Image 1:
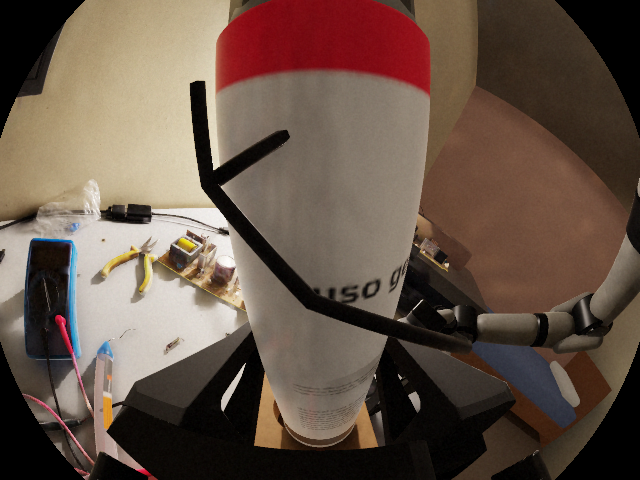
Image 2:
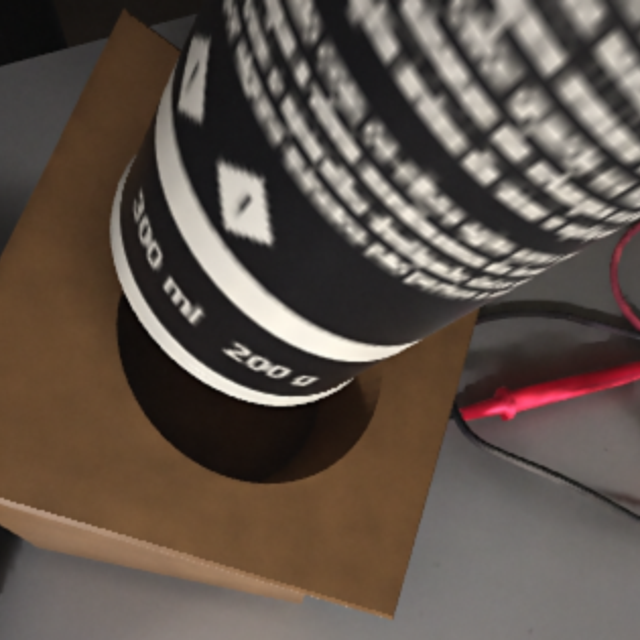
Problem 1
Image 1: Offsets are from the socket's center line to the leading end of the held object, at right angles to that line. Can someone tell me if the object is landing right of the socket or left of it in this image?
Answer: It's landing right of it.

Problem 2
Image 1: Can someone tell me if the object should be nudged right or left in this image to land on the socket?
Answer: It should be nudged left.

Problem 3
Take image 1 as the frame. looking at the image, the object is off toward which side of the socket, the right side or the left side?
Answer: the right side

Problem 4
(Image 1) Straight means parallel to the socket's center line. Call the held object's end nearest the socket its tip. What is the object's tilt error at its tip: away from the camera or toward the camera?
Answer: The tip is off by 9° away from the camera.

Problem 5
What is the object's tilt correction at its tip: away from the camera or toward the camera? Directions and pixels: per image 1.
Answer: The tip needs 9° toward the camera.

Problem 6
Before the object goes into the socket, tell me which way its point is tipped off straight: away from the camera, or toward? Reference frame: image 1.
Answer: Away

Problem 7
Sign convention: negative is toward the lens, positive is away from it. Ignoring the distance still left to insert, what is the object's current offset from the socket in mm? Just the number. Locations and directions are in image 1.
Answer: -10.5
